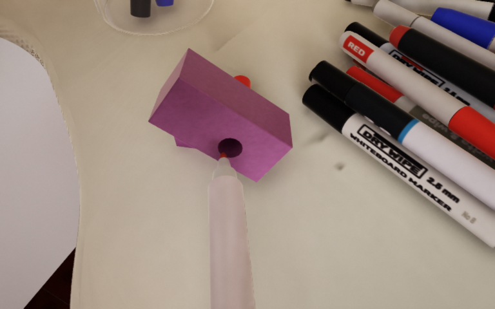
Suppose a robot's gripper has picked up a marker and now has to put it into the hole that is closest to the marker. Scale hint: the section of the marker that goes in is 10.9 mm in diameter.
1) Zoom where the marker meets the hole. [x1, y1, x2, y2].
[180, 120, 280, 220]
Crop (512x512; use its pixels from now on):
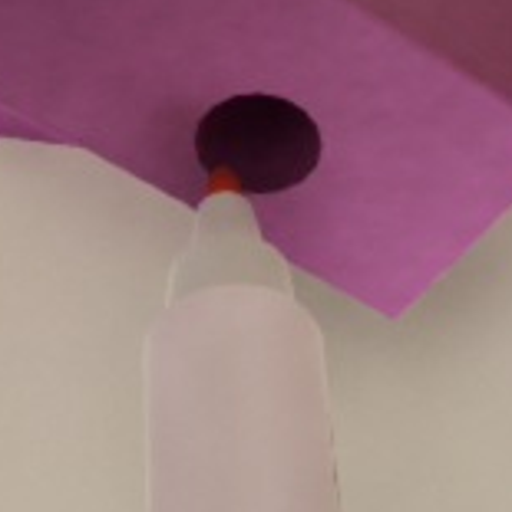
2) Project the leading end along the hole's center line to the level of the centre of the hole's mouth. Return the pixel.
(225,146)
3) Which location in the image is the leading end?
(222,170)
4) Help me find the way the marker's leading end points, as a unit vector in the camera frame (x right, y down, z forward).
[-0.09, -0.64, 0.76]
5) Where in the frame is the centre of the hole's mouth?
(258,144)
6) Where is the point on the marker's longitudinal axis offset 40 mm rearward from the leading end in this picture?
(242,495)
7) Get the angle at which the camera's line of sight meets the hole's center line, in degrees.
38°
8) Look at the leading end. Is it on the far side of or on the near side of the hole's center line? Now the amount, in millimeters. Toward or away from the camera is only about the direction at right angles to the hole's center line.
far side, 0.6 mm
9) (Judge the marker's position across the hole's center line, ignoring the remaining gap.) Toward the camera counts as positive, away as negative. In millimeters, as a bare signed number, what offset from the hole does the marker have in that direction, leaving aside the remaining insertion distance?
-0.6
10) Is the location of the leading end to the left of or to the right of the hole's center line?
left
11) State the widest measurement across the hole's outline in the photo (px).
126 px
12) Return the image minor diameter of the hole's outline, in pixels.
99 px
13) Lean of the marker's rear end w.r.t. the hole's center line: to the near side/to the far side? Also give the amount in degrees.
far side, 1°
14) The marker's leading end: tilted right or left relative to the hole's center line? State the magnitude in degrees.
left, 6°
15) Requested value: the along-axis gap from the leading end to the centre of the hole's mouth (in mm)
3.6 mm
